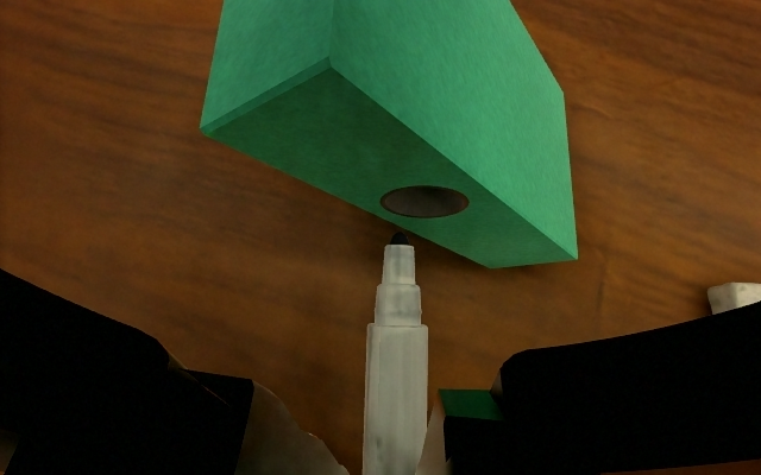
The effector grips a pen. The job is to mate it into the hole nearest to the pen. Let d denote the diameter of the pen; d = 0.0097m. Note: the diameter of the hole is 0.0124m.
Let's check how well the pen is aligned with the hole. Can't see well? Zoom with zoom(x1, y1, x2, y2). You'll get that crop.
zoom(190, 75, 590, 475)
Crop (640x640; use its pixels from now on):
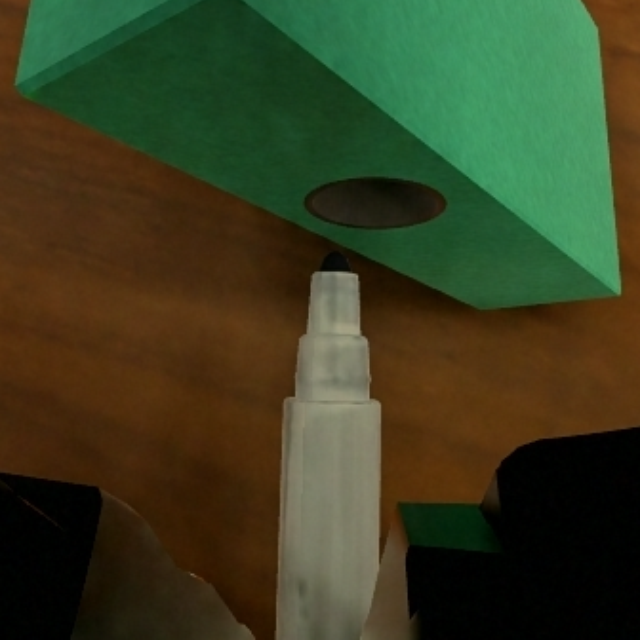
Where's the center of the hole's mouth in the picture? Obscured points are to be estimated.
[374, 205]
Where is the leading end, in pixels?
[335, 251]
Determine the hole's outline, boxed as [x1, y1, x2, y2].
[312, 180, 437, 226]
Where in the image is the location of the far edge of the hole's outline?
[372, 226]
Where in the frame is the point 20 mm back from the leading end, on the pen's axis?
[330, 450]
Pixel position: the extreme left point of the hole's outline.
[312, 204]
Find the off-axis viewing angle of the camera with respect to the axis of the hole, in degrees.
69
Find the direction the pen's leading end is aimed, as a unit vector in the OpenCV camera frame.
[0.03, -0.99, 0.15]
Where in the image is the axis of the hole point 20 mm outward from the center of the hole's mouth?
[370, 409]
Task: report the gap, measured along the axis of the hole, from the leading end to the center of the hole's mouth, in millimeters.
4
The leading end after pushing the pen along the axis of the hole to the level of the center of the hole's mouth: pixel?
[336, 216]
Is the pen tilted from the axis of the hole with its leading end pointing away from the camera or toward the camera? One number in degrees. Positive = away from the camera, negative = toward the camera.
-8
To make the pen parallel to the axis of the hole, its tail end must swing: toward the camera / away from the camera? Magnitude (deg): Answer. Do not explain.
8 degrees toward
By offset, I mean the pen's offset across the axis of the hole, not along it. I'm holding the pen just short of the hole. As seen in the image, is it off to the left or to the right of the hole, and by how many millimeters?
To the left, 4 mm
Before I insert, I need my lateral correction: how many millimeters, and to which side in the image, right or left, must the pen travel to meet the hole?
4 mm, right
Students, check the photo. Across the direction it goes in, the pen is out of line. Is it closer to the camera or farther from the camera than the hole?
Farther
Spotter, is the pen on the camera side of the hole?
No
